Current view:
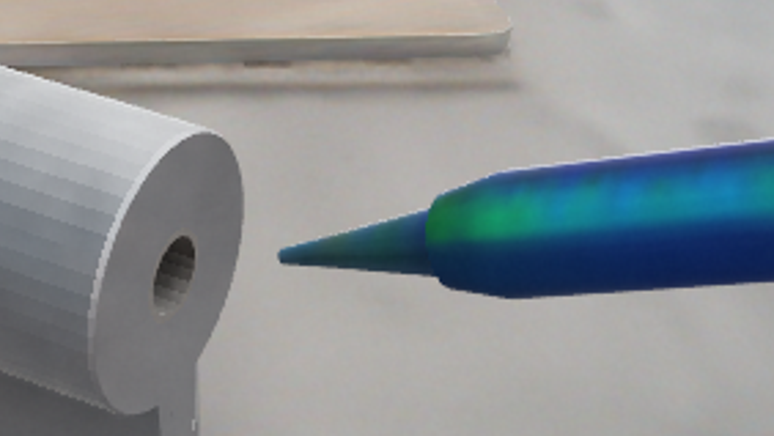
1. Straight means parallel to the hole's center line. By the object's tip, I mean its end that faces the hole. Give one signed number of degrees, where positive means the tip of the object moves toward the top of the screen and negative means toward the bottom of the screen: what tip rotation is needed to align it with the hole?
18.6

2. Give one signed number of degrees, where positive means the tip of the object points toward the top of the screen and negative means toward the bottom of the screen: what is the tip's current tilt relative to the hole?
-18.6

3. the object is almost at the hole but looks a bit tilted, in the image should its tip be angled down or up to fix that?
its tip should be angled up.

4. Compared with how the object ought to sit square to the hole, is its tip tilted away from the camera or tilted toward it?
Away from the camera

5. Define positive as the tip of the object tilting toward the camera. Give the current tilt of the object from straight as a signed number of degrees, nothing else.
-16.1

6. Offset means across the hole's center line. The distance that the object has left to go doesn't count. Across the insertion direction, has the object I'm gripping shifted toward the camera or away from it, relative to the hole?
It has shifted toward the camera.

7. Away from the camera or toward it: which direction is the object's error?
Toward the camera.

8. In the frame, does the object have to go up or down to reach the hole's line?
It has to go down in the frame.
